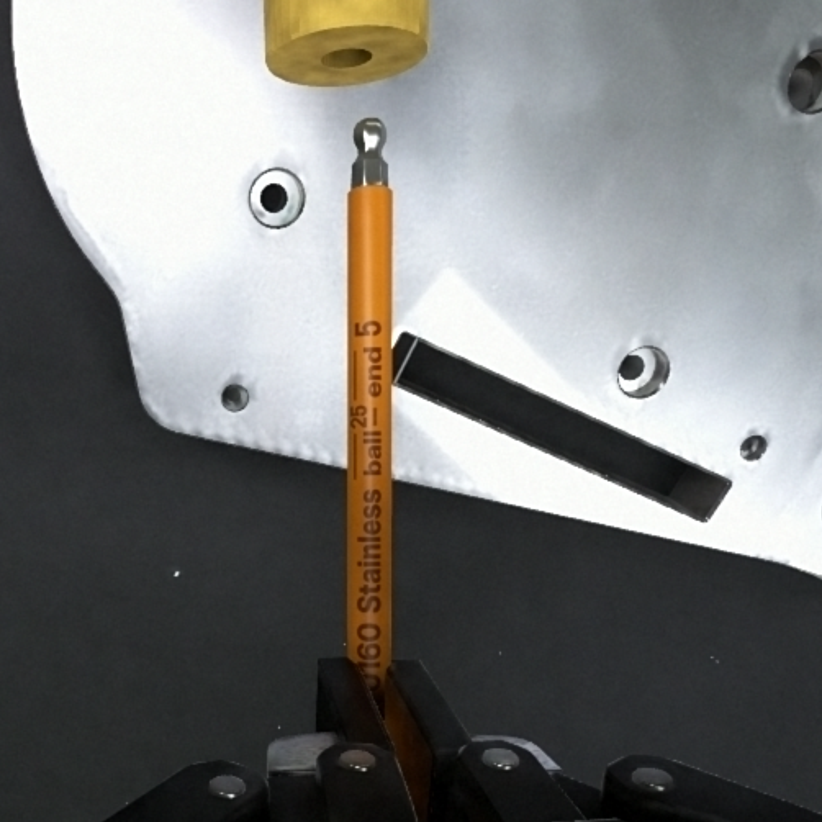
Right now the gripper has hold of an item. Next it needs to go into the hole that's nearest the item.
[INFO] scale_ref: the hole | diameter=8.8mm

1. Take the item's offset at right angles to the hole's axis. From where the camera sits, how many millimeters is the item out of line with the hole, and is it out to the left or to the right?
3.8 mm, to the right
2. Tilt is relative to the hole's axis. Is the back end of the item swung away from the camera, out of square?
No
